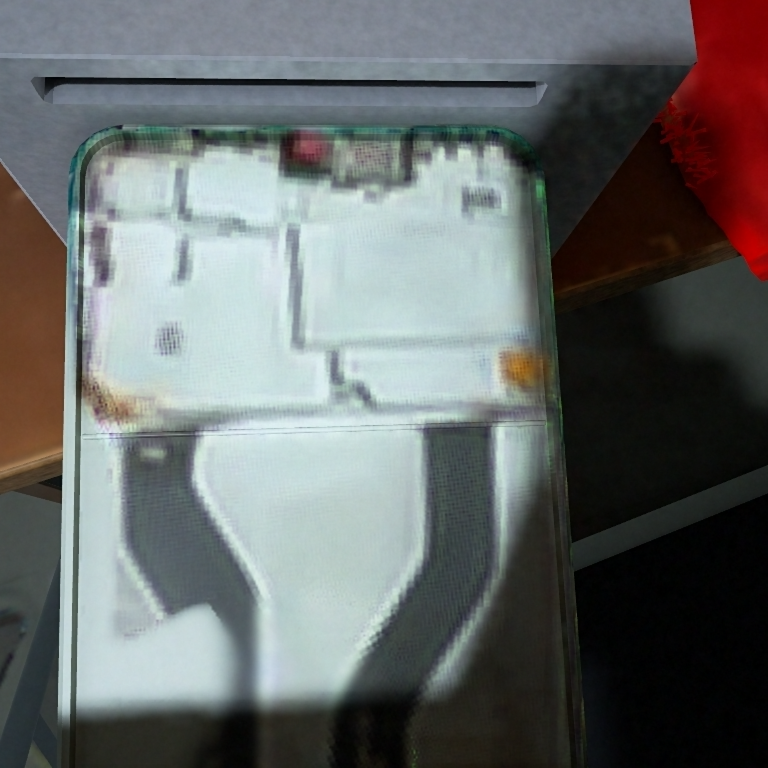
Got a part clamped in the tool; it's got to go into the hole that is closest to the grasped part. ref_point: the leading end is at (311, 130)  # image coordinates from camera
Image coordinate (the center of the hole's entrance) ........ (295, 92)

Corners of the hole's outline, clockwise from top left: (29, 76), (549, 81), (537, 107), (45, 103)
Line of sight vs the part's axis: 64°
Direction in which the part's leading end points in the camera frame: [-0.04, -0.99, 0.16]
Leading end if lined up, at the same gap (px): (296, 99)
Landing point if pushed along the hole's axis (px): (311, 124)
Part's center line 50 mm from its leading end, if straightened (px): (317, 454)
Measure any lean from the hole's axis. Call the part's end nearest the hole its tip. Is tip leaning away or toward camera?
toward
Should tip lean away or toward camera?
away
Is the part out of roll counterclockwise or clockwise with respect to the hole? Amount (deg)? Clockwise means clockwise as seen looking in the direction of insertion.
Clockwise, 1°
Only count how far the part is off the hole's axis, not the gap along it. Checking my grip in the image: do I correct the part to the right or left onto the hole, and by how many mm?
Left, 2 mm
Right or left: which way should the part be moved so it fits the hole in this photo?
left
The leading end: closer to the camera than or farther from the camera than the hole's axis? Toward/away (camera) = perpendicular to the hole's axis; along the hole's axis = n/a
Farther
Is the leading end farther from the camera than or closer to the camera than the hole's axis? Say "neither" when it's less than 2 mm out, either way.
Farther
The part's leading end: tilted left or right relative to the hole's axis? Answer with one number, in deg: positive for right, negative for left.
0
